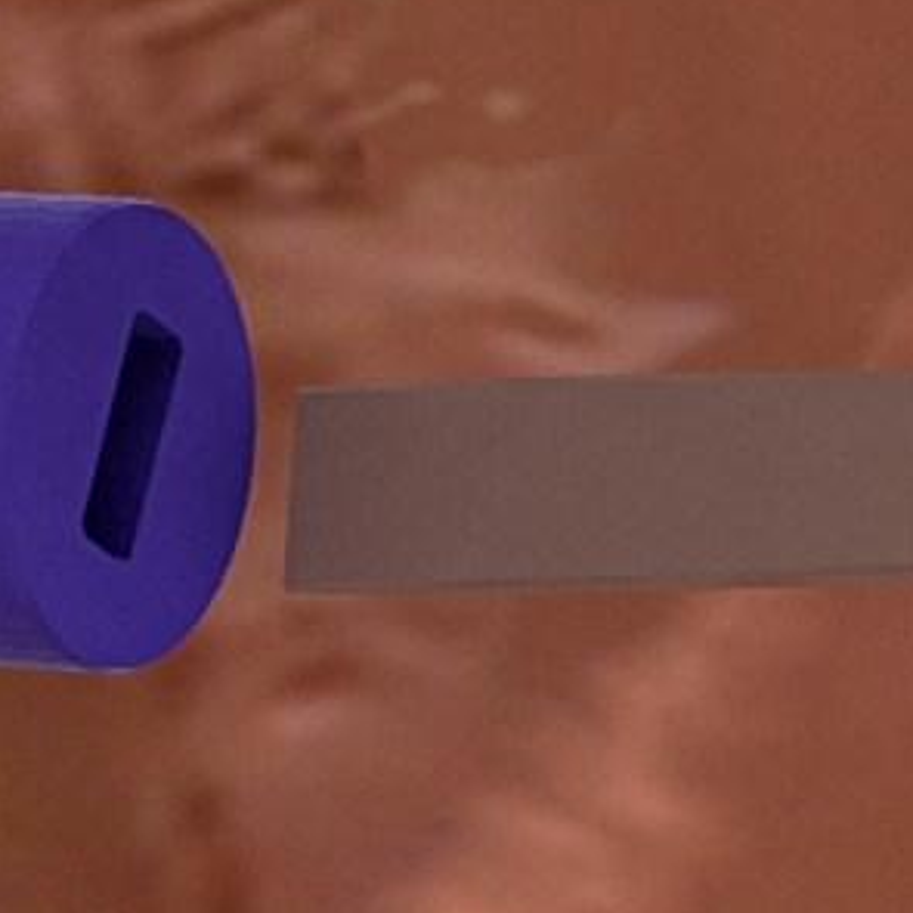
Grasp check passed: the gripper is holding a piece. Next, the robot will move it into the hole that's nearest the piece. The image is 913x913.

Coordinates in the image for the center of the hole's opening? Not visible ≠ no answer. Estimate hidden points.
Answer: (132, 436)
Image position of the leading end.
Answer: (294, 490)
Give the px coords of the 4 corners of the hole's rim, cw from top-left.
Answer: (137, 304), (185, 342), (127, 568), (79, 531)
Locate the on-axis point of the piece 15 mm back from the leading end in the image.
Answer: (626, 483)
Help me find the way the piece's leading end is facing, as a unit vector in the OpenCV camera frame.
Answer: [-0.76, 0.03, 0.65]
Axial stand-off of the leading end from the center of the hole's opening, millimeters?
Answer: 2.6 mm
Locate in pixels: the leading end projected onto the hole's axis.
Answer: (191, 439)
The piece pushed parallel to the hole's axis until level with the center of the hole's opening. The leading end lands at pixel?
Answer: (235, 486)
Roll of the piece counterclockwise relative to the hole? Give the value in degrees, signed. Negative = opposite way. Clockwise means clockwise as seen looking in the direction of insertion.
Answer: 13
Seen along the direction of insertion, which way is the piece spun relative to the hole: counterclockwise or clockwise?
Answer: It's spun counterclockwise.
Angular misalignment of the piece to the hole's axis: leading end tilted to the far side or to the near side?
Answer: Far side
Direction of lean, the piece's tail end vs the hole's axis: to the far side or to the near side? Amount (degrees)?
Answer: 3° to the near side
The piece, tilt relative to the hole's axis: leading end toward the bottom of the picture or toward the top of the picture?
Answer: Down
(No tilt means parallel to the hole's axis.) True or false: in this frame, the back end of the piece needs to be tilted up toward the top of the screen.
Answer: False
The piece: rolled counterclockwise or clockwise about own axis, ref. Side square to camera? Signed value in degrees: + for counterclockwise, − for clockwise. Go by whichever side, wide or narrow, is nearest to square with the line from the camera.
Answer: -9
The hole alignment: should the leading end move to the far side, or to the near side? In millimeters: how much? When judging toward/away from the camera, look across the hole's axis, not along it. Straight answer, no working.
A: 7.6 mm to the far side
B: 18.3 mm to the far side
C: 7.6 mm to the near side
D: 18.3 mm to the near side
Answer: C
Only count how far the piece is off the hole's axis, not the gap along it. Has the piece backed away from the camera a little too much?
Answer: Yes
